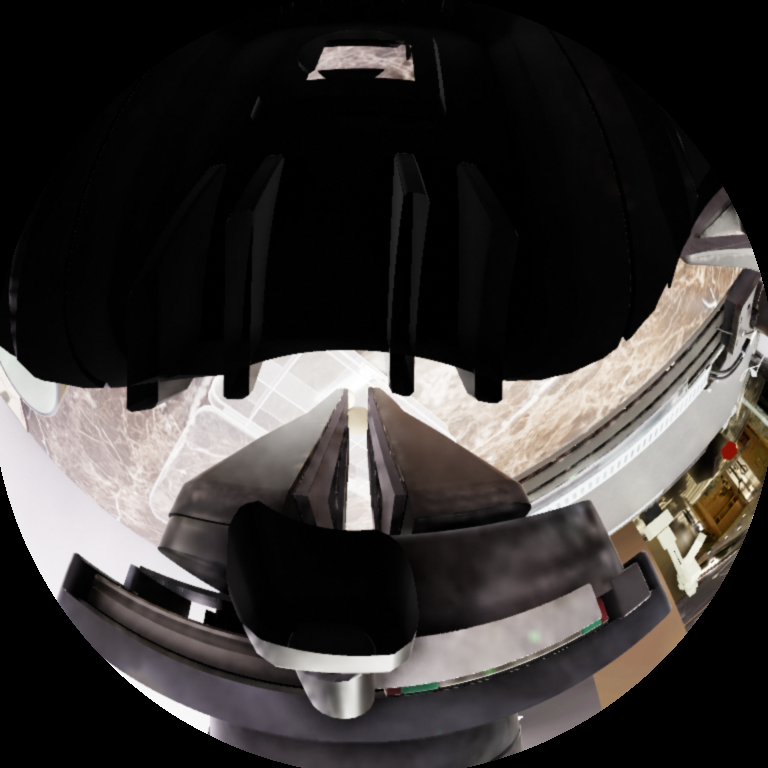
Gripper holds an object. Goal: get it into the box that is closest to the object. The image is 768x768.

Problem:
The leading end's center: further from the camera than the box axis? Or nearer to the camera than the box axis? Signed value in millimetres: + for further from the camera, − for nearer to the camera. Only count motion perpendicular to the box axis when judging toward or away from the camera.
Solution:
-4.5
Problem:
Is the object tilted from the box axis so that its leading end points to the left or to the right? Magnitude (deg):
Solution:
1 degree right
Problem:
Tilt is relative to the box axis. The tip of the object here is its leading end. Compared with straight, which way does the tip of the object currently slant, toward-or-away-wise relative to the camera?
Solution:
Away from the camera
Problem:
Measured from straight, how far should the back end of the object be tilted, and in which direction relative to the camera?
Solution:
12°, away from the camera
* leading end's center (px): (357, 417)
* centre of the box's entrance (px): (358, 413)
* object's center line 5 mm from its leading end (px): (357, 423)
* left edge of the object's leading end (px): (343, 417)
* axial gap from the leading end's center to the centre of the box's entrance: 8.7 mm
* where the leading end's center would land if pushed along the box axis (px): (358, 405)
